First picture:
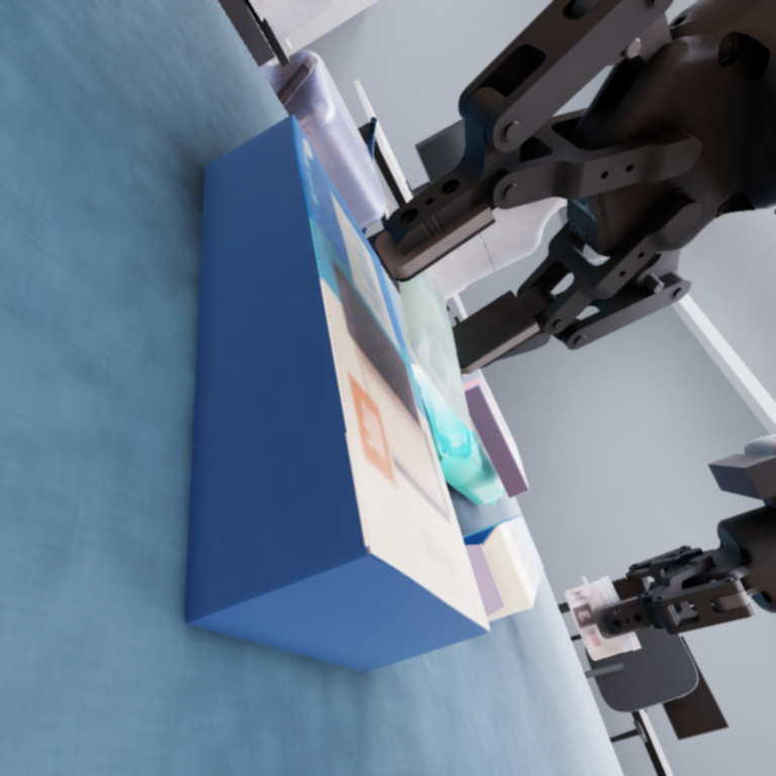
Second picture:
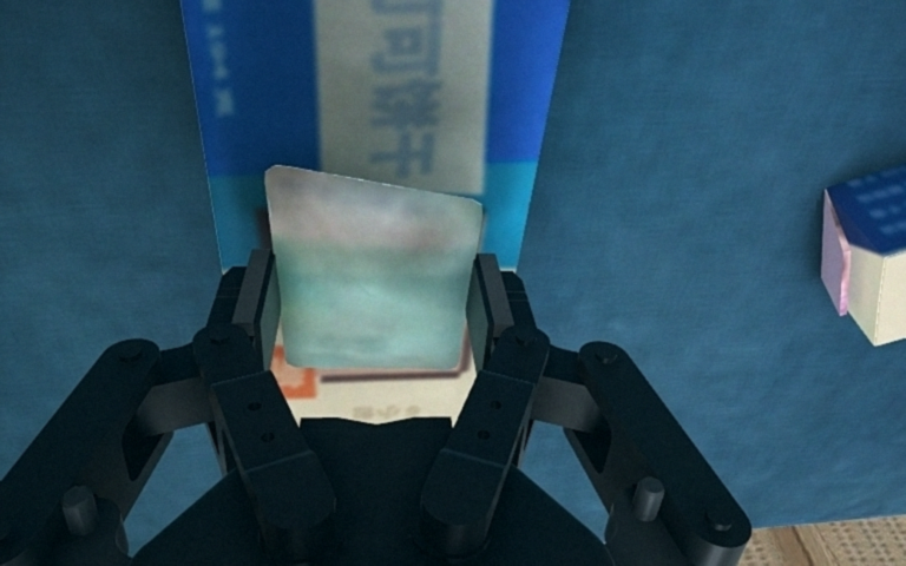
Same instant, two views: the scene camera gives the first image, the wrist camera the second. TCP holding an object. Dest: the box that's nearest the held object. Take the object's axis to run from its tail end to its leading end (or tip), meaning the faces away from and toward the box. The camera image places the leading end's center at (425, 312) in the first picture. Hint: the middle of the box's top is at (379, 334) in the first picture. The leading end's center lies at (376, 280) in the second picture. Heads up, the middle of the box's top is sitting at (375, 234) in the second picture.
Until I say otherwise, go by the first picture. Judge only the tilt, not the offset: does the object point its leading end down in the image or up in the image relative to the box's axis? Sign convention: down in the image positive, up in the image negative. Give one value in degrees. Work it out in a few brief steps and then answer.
Leading end at (425, 312)
10 mm back along its center line: (449, 302)
If it were straight, that would be at (449, 301)
The difference has a component of 1.0 px down in the image
At about 2.61 px/mm, that's 1.0 / 2.61 = 0.4 mm
Its tail end leans asin(0.4 / 10) = 2° that way, so its leading end points up in the image
Final answer: -2

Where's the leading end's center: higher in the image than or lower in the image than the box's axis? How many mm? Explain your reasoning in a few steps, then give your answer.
Leading end at (425, 312), box at (379, 334)
Gap along the axis ≈ 20.6 mm
Pushed straight on, it lands at (378, 335)
Its miss has a component of 0.1 px down in the image
Scale that way ≈ 2.52 px/mm
Offset = 0.1 / 2.52 = 0.0 mm
Final answer: 0.0 mm

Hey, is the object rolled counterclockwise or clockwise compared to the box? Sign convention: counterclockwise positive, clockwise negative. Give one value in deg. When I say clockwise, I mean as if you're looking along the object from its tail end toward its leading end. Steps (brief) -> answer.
Across its leading end, its midline runs from (412, 243) to (442, 401)
Matched to the box, that would run from (412, 243) to (442, 401)
So it's rolled about 0°
Final answer: 0

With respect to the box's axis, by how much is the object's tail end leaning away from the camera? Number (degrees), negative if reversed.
-7
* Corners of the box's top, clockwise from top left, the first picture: (292, 111), (380, 258), (493, 631), (373, 553)
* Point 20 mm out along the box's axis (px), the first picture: (424, 313)
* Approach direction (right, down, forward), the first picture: [-0.89, 0.40, 0.21]
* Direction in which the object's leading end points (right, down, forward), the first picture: [-0.88, 0.34, 0.33]
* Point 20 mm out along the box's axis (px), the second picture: (378, 277)
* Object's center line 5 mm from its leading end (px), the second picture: (375, 293)
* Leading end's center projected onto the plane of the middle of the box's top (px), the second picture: (372, 236)
